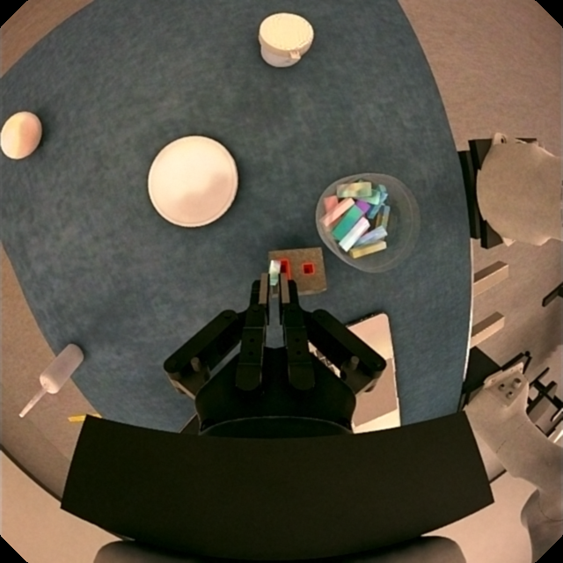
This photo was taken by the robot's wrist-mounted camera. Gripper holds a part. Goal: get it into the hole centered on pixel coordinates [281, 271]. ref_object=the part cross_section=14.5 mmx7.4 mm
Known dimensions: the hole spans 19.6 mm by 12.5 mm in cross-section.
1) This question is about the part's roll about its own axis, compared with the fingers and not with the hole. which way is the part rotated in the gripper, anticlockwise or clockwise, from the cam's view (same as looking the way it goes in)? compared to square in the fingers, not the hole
clockwise
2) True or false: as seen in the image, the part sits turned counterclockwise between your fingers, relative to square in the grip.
False
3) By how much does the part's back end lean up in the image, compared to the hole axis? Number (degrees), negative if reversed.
-1
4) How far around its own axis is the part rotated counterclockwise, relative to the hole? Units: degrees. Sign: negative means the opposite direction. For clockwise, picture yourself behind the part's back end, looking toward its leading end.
-12
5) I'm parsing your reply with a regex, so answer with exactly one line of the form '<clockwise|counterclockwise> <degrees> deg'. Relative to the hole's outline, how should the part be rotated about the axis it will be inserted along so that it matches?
counterclockwise 12 deg
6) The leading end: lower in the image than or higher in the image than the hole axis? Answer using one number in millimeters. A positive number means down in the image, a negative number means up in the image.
6.7
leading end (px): (272, 277)
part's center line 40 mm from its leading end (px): (274, 270)
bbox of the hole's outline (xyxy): [274, 260, 289, 281]
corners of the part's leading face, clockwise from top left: (269, 269), (277, 270), (275, 285), (267, 284)
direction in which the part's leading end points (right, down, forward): [-0.09, 0.13, 0.99]
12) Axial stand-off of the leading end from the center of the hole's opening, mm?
Hard to tell when looking along the axis: roughly 0 to 23 mm. A look from the side would settle it.
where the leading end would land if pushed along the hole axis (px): (272, 277)
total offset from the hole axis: 11.4 mm
